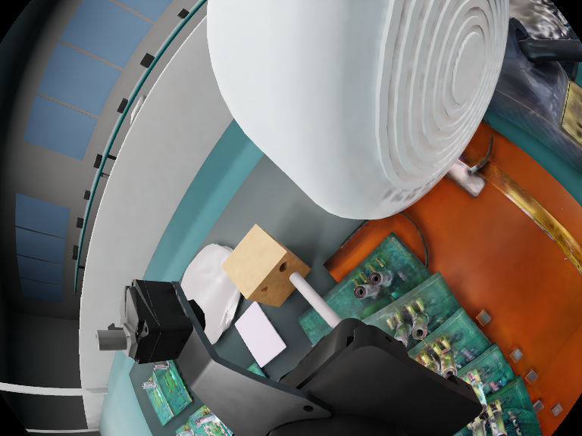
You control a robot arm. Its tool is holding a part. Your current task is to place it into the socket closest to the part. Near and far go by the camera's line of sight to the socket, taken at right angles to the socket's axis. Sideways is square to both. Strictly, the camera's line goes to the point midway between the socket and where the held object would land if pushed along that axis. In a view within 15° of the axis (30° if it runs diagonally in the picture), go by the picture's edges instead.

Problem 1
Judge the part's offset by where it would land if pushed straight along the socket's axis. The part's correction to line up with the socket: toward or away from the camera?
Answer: Toward

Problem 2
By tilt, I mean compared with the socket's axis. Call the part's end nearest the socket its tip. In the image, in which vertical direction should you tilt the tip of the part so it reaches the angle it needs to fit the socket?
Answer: Down

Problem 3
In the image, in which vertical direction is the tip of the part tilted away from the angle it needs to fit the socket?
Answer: Up

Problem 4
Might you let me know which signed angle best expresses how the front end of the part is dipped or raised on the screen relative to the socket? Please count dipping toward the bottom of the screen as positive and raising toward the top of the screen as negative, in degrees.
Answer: -5.1°
